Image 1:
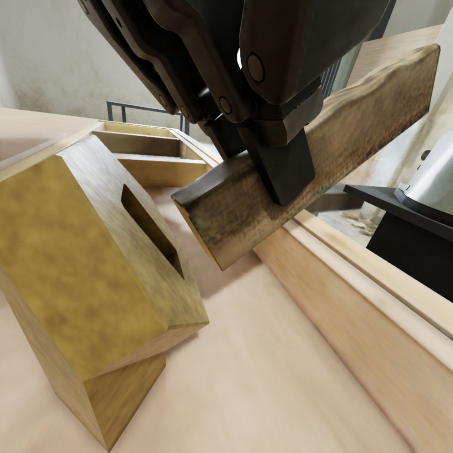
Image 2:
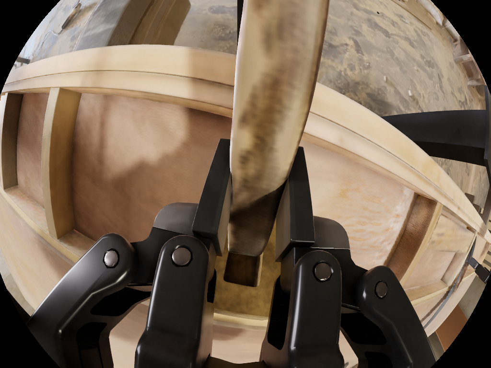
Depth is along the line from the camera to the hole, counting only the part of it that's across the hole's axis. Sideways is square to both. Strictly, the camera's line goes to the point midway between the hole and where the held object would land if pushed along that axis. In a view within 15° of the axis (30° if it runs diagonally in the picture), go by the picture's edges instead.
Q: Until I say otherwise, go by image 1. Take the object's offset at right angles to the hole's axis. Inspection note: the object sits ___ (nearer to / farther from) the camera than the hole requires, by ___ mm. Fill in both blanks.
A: Farther from, 8.5 mm
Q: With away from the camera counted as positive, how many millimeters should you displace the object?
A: -8.5 mm
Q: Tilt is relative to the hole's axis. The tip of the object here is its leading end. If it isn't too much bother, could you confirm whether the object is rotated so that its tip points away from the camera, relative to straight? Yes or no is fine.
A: No
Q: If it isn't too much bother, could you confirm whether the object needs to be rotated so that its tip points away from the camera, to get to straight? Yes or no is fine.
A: Yes
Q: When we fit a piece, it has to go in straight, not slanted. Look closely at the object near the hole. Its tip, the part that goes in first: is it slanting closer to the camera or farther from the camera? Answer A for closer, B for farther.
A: A
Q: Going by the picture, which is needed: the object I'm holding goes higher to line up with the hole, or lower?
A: higher
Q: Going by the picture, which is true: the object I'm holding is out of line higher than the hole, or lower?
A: lower
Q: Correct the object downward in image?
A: No
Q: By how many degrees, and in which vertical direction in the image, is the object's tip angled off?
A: 4.5° down
